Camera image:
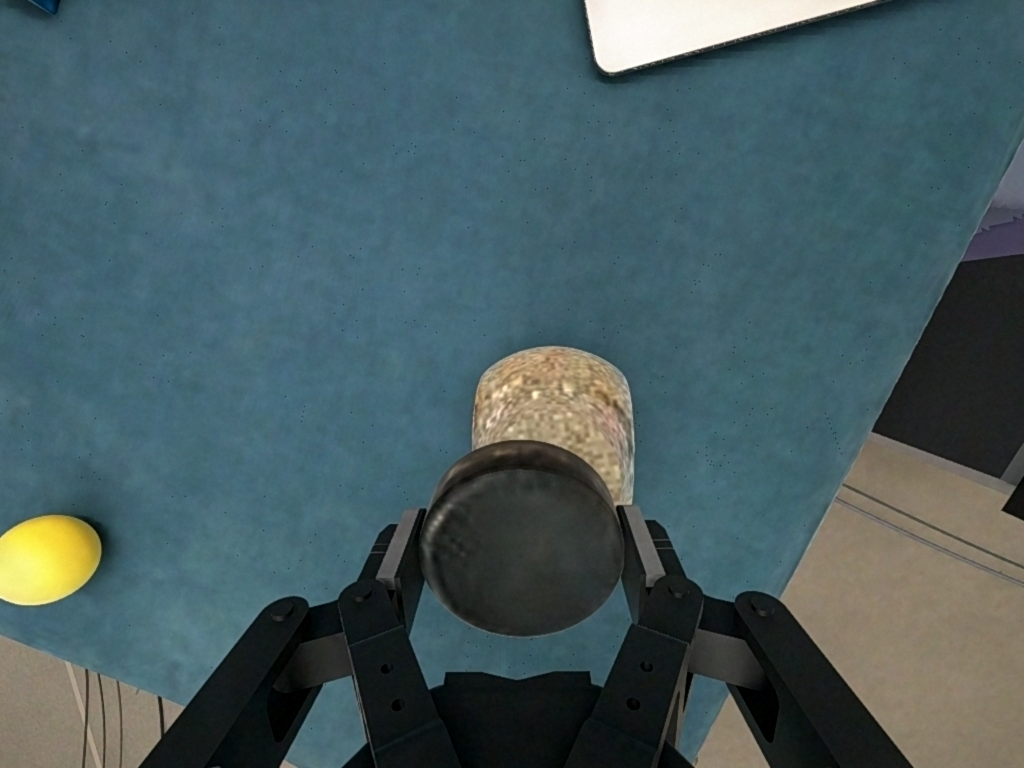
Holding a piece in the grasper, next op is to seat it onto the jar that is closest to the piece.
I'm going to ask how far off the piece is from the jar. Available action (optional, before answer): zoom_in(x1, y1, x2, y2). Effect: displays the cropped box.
zoom_in(400, 310, 760, 670)
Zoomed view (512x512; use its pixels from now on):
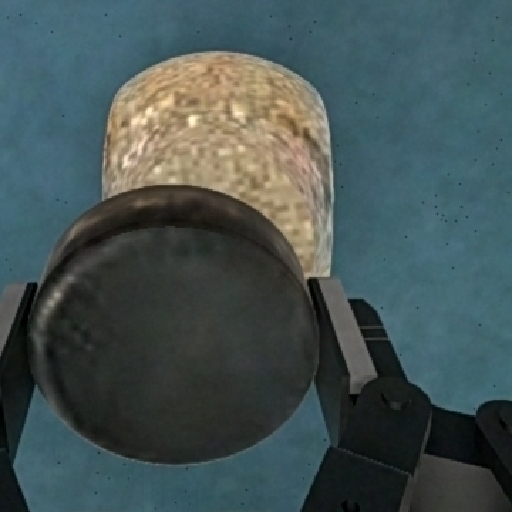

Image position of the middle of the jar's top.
(216, 245)

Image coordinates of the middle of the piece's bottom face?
(173, 303)

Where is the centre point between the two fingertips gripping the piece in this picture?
(172, 313)

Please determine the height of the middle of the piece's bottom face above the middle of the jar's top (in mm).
22.2

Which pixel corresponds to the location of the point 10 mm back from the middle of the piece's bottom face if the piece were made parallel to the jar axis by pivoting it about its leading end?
(170, 321)

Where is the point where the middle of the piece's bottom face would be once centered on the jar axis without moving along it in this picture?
(215, 275)

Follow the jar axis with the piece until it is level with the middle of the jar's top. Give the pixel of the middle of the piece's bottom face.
(178, 270)

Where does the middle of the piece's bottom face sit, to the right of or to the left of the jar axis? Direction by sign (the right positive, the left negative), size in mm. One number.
-9.9

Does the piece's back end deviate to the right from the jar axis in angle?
Yes

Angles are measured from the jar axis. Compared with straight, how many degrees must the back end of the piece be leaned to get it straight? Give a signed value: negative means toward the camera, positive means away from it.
-11.4°

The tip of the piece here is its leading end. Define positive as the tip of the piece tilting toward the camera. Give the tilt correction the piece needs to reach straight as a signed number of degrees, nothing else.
-11.4

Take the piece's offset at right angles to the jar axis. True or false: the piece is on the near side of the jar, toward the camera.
False
